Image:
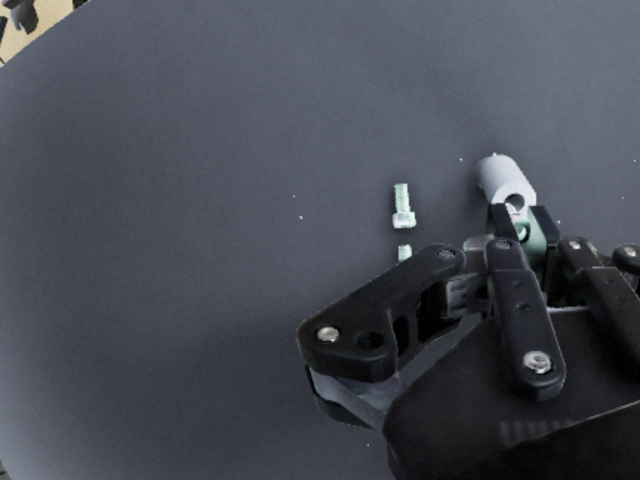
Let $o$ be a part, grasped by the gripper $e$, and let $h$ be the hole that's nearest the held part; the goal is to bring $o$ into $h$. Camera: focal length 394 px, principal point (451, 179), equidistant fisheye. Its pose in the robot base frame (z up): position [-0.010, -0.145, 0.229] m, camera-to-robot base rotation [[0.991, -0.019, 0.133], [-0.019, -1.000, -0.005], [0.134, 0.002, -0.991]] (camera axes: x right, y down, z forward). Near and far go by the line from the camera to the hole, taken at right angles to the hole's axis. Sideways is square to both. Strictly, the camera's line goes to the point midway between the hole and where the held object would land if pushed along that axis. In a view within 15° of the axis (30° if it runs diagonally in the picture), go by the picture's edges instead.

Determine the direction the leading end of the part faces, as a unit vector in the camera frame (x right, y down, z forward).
[-0.08, -0.32, 0.94]
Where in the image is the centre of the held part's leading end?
(506, 210)
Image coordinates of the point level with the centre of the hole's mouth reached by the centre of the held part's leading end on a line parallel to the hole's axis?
(504, 207)
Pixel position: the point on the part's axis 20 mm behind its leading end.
(516, 229)
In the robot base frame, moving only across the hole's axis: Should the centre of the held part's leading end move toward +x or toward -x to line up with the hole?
+x
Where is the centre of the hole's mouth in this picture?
(514, 203)
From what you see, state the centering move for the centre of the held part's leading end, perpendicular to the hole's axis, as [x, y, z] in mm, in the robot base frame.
[4.4, 1.9, 0.9]
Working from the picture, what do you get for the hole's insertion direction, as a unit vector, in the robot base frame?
[0.03, 0.40, -0.92]
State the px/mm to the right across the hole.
2.1
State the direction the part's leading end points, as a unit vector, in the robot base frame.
[0.05, 0.32, -0.95]
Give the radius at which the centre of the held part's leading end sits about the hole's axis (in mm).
4.9 mm
